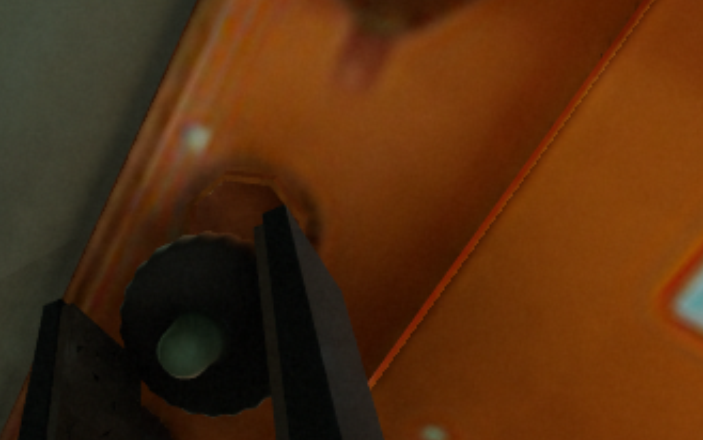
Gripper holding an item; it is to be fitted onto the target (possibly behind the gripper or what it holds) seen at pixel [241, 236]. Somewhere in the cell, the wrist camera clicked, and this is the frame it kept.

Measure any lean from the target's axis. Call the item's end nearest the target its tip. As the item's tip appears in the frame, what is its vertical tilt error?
Tip tilted down
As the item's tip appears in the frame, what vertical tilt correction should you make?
Tip tilted up
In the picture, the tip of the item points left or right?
right
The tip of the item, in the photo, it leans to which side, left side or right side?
right
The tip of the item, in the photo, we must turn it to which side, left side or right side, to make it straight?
left
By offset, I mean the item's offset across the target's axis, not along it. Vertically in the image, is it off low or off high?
Low
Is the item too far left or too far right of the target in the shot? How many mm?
Right, 1.9 mm
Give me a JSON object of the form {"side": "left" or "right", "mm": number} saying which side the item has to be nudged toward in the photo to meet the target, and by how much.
{"side": "left", "mm": 1.9}
